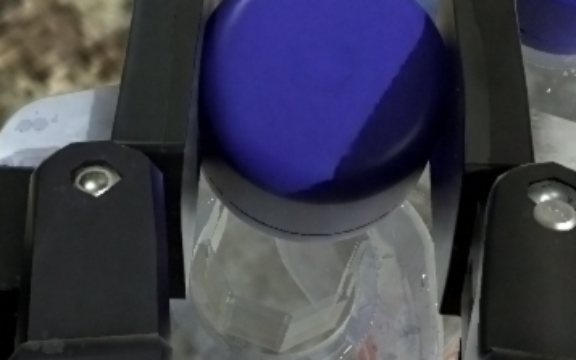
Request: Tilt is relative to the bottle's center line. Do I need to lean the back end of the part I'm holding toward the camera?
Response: No.
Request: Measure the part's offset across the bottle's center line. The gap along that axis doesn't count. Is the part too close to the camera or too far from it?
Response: Too far
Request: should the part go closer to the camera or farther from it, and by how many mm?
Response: closer to the camera, 5.6 mm
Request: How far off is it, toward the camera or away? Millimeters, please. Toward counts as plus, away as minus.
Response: -5.6 mm
